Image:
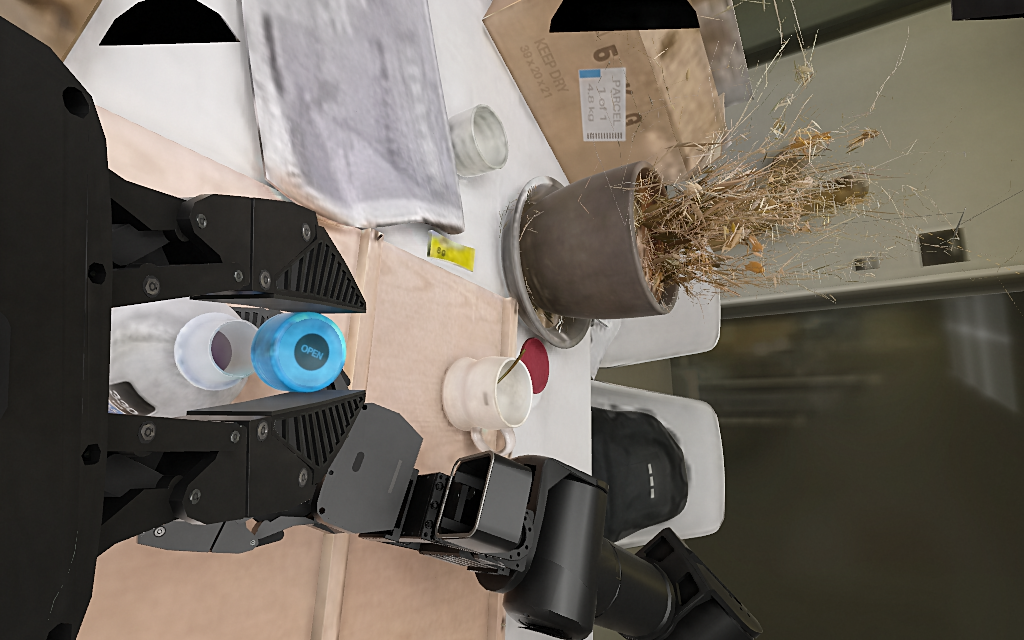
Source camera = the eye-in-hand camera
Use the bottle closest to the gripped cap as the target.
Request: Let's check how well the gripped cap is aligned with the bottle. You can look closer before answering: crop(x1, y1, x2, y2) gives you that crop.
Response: crop(180, 230, 390, 440)
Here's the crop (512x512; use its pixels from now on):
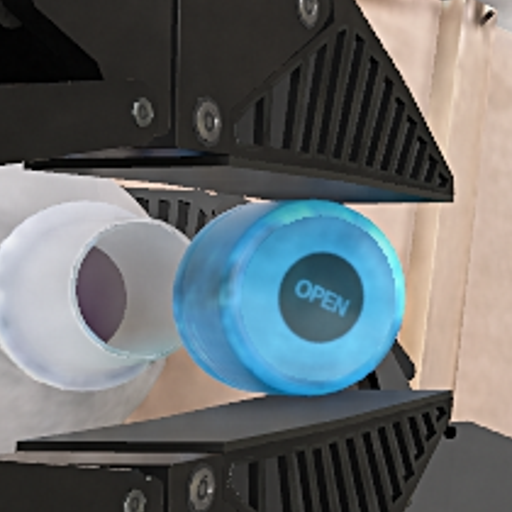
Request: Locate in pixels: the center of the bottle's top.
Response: (140, 289)
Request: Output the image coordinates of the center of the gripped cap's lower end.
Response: (268, 296)
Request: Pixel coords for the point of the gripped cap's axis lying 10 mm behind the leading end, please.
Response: (299, 297)
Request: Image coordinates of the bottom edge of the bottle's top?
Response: (148, 363)
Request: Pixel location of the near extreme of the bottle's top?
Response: (64, 297)
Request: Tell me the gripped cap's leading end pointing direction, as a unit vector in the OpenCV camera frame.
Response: [-0.76, 0.03, 0.65]
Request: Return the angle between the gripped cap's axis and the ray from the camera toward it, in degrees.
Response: 26.3
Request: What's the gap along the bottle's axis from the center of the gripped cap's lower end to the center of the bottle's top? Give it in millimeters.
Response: 27 mm
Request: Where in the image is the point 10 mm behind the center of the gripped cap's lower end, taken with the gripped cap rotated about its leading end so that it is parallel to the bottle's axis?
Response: (307, 292)
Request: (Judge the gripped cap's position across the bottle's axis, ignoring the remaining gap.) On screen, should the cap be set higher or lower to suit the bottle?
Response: higher
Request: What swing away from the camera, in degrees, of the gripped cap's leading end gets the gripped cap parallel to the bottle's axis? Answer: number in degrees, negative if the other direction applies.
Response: -8.6
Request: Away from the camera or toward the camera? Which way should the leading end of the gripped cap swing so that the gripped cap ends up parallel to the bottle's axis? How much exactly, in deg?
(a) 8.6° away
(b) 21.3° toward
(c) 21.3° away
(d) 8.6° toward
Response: d
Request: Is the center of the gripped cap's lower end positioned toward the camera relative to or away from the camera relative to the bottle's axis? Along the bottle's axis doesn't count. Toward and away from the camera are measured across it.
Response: away
